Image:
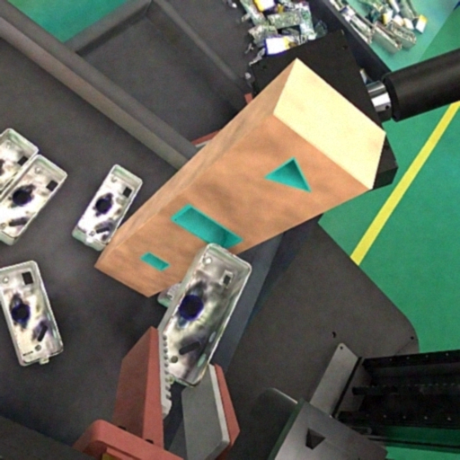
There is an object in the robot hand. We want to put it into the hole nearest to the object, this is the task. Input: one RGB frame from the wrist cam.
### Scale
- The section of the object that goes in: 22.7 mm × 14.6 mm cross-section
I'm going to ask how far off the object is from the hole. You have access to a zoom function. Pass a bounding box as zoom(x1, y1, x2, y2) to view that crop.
zoom(130, 140, 380, 390)
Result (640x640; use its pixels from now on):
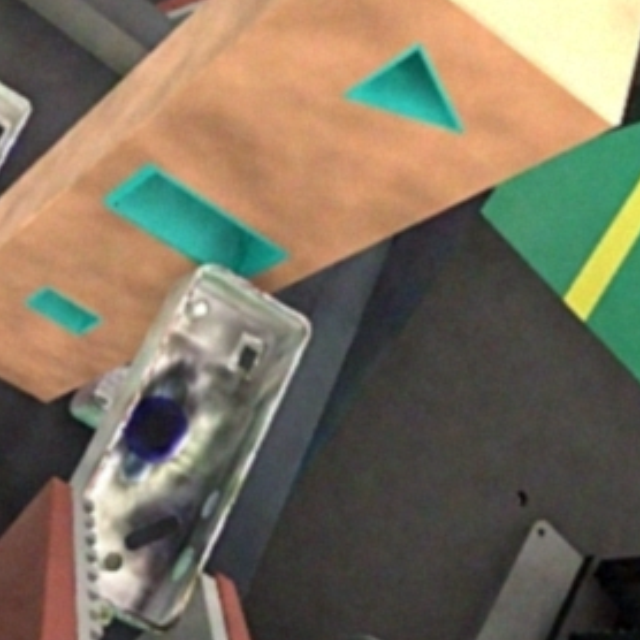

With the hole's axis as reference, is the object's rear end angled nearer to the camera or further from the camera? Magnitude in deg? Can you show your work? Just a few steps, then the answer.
If it were straight, the object would be seen about 63° from end-on
It's seen about 72° from end-on
Its rear end leans 72 - 63 = 9° further from the camera, so its leading end points nearer to the camera
Answer: further, 9°

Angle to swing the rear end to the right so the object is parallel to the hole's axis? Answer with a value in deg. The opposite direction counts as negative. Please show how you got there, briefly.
Leading end at (249,292)
50 mm back along its center line: (117,559)
If it were straight, that would be at (139,561)
The difference has a component of 19.9 px to the left
At about 6.39 px/mm, that's 19.9 / 6.39 = 3.1 mm
Its rear end leans asin(3.1 / 50) = 4° that way, so its leading end points to the right
Answer: 4

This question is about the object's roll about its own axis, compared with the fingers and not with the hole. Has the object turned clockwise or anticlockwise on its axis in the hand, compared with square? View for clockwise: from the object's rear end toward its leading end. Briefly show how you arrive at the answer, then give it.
Across its leading end, its midline runs from (201,263) to (296,320)
Square in the fingers, that would run from (204,261) to (292,321)
So it's rolled about 9° anticlockwise
Answer: anticlockwise

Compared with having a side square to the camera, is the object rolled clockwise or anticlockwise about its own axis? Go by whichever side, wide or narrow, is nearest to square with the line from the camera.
clockwise

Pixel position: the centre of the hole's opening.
(194,228)

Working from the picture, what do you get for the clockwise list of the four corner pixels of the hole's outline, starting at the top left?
(112,205), (155,172), (278,252), (228,279)

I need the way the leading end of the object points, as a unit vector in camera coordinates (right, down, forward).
[0.42, -0.83, 0.36]

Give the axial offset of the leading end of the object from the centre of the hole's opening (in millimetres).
7.5 mm

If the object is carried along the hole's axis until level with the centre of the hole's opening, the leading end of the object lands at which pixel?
(263,256)

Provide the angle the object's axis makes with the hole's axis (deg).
9°
